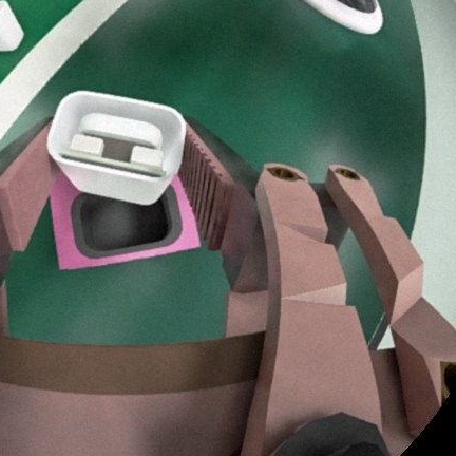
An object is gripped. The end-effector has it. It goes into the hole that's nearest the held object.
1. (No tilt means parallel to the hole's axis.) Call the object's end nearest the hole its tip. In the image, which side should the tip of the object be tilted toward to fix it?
Right

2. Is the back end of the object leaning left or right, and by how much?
Right, 5°

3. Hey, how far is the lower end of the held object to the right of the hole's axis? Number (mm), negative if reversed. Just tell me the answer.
-2.0

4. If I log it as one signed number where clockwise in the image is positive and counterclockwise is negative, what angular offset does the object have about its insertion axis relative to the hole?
22°

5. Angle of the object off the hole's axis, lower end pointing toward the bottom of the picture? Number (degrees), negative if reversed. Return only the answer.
1

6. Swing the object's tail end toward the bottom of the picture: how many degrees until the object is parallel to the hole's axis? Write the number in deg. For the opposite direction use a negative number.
1

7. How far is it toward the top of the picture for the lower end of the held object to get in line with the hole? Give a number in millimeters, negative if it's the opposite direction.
-21.0

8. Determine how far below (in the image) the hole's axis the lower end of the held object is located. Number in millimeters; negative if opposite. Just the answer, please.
-21.0

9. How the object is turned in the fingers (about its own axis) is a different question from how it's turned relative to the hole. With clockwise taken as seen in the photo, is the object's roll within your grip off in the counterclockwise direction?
No

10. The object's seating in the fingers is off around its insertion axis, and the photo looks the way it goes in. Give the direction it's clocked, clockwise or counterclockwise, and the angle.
clockwise, 13°

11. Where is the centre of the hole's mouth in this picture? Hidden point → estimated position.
(125, 218)

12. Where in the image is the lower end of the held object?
(119, 172)

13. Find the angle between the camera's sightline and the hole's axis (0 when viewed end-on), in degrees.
7

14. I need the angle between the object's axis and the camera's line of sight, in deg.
16

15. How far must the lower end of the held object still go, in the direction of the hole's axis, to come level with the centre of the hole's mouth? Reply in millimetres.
Can't tell exactly from nearly end-on: about 5 to 19 mm. A side view would settle it.

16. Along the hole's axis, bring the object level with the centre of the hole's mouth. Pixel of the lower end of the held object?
(121, 178)

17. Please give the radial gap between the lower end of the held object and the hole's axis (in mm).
21.1
